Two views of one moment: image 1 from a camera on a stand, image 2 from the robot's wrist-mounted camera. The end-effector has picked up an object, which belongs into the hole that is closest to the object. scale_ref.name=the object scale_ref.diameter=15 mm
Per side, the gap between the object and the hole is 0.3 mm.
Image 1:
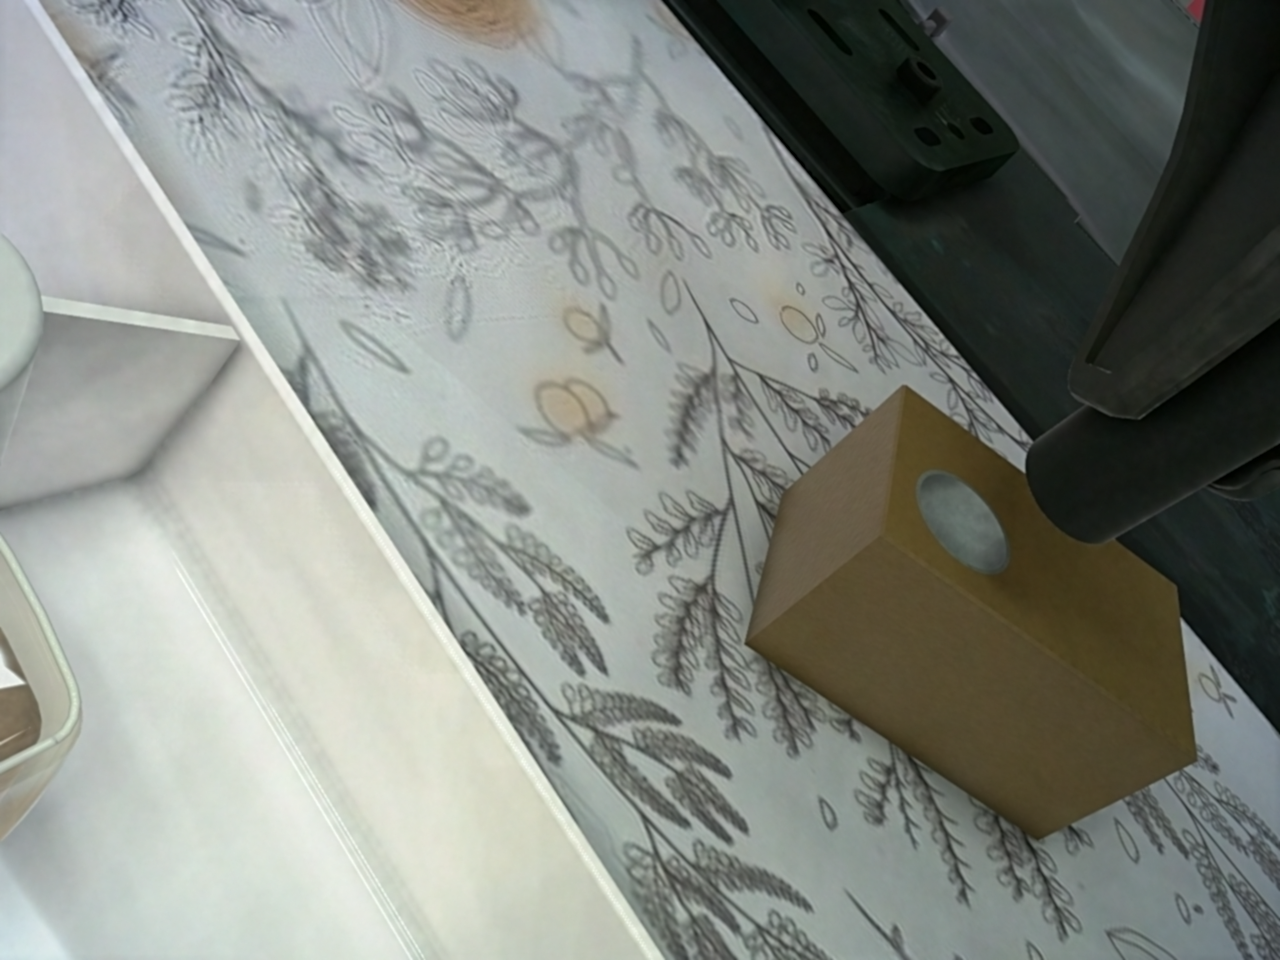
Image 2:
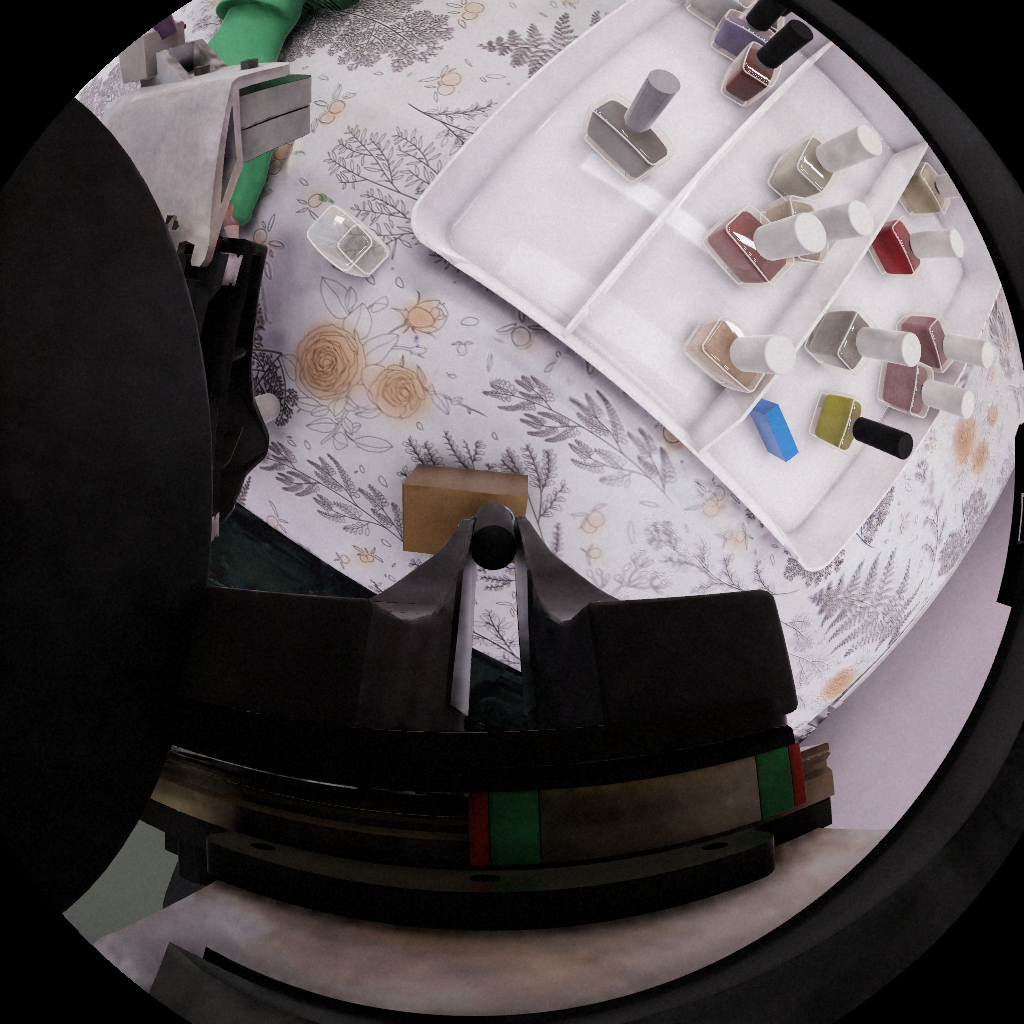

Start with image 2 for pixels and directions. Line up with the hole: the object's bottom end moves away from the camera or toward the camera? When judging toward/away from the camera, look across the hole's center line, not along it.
Away

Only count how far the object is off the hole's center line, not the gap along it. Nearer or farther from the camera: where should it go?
farther

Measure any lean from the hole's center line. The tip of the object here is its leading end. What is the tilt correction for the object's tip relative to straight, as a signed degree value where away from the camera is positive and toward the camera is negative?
-12°

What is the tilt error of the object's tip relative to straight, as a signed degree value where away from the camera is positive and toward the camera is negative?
+12°

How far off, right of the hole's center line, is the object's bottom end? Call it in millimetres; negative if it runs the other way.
-1.5

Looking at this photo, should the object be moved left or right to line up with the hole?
It should be moved right.
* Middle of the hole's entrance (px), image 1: x=963, y=520
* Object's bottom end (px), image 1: x=1072, y=489
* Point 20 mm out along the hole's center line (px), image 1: x=1074, y=436
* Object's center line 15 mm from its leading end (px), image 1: x=1166, y=429
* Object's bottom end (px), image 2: x=492, y=521
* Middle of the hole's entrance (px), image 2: x=496, y=521
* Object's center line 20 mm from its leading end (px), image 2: x=493, y=534
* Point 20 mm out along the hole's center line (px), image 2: x=493, y=542
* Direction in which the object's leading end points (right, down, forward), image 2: [-0.05, -0.22, 0.97]
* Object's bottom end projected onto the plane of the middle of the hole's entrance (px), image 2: x=496, y=503
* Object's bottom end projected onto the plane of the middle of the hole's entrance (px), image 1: x=965, y=567
